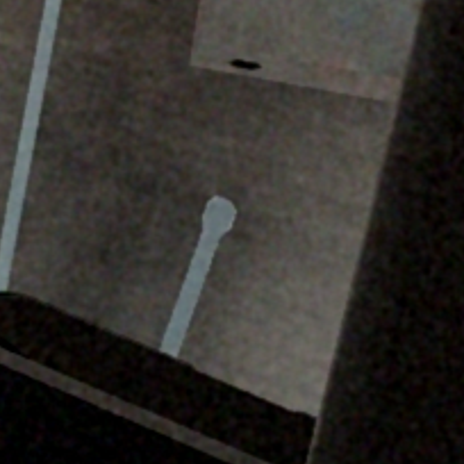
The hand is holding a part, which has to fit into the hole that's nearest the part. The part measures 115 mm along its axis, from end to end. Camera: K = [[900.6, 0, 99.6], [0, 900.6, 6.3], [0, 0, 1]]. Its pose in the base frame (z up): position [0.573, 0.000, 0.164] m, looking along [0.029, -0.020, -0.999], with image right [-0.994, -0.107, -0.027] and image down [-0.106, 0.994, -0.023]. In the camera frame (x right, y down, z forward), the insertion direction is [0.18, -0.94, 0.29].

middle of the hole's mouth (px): (245, 64)
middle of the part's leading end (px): (225, 199)
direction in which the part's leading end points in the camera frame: [0.37, -0.91, 0.21]
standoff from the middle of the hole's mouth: 19.9 mm
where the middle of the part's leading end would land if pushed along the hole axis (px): (242, 74)
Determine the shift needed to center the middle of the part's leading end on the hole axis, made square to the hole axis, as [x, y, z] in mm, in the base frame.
[0.5, -1.7, 5.7]
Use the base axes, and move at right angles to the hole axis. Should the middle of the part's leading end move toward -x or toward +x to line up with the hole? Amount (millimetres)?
0.5 mm +x
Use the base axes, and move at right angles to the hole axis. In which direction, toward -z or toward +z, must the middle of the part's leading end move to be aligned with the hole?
+z
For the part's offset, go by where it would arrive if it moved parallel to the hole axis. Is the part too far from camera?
Yes
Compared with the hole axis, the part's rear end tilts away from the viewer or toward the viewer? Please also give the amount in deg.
3 degrees away
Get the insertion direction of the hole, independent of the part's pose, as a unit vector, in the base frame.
[-0.07, -0.96, -0.28]
